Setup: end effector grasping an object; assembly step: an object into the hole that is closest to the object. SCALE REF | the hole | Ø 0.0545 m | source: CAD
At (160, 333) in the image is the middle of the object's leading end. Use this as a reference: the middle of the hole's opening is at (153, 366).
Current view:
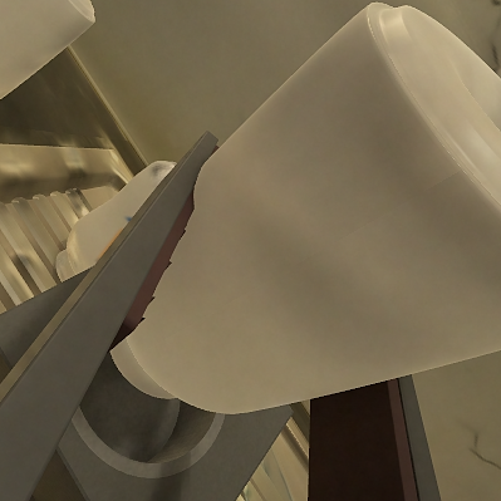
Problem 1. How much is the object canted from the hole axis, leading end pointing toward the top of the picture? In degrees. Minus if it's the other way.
1
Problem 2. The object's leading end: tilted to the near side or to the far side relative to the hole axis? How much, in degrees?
Far side, 1 degree
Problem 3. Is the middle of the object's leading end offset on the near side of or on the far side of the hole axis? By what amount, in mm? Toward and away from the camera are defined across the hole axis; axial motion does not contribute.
Near side, 2.8 mm
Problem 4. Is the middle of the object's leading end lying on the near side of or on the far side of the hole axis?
Near side
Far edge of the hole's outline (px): (206, 332)
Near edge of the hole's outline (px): (82, 412)
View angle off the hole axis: 31 degrees
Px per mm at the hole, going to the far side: 2.7
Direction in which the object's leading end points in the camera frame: [-0.52, 0.51, 0.68]
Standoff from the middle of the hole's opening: 17.1 mm
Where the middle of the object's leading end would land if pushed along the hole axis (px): (136, 349)
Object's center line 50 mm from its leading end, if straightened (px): (268, 262)
